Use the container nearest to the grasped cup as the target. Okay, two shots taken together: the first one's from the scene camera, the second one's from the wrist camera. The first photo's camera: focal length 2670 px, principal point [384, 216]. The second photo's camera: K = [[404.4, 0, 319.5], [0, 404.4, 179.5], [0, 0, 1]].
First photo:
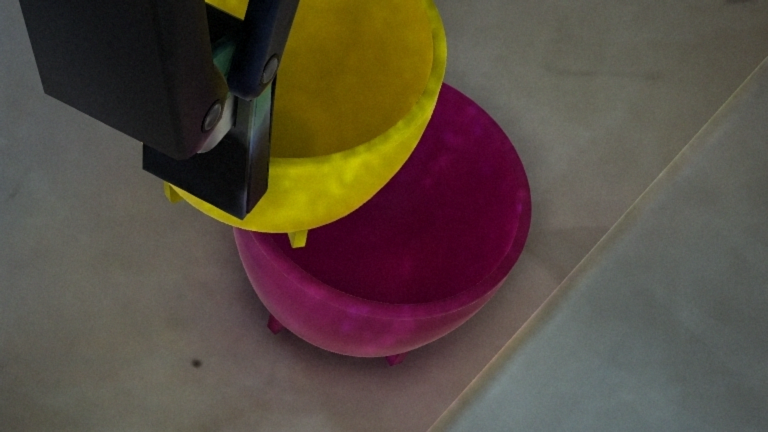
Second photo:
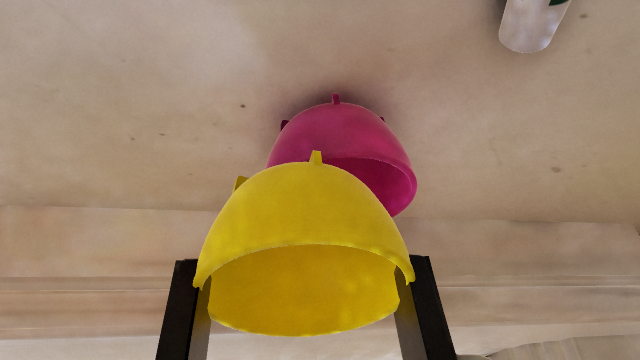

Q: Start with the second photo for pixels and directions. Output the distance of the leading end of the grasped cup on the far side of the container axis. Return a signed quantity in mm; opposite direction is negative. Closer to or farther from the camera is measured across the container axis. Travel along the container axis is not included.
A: -21.0
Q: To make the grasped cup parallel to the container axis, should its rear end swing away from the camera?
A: Yes
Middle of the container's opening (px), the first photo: [385, 183]
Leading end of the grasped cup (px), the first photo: [270, 155]
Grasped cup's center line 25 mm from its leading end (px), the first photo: [279, 70]
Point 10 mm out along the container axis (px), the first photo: [397, 154]
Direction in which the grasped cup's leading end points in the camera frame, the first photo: [-0.10, 0.59, 0.80]
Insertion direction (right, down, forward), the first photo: [-0.22, 0.54, 0.81]
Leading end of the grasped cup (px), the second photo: [301, 197]
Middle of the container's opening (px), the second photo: [339, 200]
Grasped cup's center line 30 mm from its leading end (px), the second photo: [305, 283]
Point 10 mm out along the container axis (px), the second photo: [342, 223]
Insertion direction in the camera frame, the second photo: [-0.07, -0.84, 0.54]
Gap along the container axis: 9.9 mm
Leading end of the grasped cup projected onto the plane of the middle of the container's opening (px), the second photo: [300, 172]
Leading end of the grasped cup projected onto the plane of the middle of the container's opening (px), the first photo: [260, 184]
